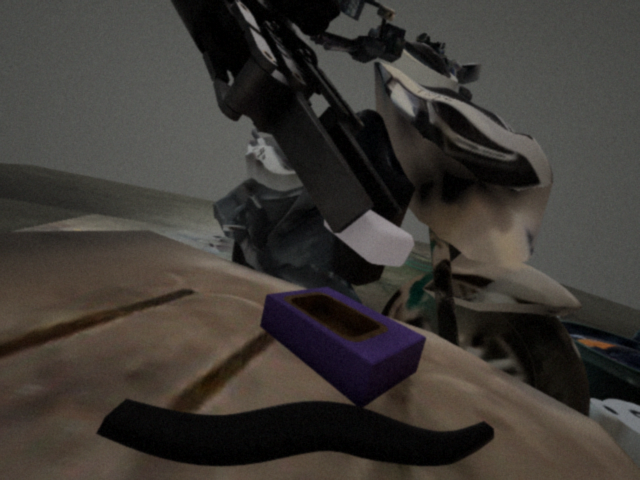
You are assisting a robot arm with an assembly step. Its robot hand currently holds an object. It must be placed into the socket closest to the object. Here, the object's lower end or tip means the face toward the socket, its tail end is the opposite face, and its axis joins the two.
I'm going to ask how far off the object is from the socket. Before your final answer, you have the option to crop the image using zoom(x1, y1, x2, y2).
zoom(230, 190, 460, 420)
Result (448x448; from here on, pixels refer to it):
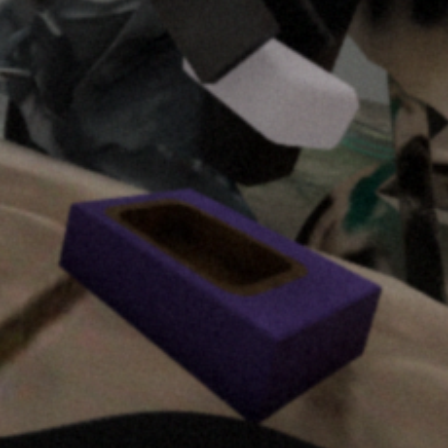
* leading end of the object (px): [253, 108]
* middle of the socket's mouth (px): [202, 239]
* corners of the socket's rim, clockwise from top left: [110, 212], [181, 202], [300, 266], [233, 290]
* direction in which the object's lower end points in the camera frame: [-0.40, 0.87, 0.30]
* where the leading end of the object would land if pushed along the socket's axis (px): [222, 233]
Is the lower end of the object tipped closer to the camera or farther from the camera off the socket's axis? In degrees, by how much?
7.2° farther
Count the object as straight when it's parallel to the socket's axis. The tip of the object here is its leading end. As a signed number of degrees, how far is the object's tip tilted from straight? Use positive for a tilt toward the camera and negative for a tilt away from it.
-7.2°
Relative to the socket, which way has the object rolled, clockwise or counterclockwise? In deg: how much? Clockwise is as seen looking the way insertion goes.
6.4° clockwise
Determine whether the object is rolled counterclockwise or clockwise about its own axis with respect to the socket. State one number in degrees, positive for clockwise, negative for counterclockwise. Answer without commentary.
6.4
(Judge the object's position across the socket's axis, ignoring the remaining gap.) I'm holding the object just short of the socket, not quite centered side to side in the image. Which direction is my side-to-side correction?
Leftward.
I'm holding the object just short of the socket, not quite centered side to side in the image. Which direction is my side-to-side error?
Rightward.
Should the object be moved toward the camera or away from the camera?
toward the camera
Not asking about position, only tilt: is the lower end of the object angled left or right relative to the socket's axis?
left
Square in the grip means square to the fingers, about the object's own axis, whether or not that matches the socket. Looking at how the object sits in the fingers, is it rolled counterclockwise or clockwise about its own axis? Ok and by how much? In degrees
15.1° clockwise
